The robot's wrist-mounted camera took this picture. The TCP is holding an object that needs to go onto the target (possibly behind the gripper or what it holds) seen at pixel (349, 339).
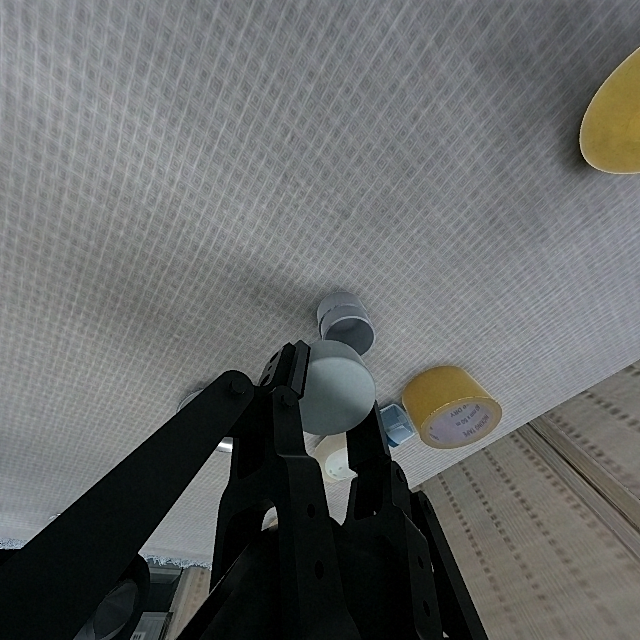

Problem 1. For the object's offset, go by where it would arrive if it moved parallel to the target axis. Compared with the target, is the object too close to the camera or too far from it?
Too close
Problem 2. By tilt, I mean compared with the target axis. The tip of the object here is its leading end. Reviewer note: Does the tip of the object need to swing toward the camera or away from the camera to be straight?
The tip needs to swing 9° toward the camera.
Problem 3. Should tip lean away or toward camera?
toward
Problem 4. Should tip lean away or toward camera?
toward
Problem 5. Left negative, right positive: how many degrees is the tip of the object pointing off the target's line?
-5°
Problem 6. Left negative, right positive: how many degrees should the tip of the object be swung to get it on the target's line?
5°
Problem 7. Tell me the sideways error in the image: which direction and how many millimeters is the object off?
Left, 23 mm
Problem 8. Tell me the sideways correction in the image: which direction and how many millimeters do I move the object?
Right, 23 mm
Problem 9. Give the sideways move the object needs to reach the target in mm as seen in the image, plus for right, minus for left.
+23 mm
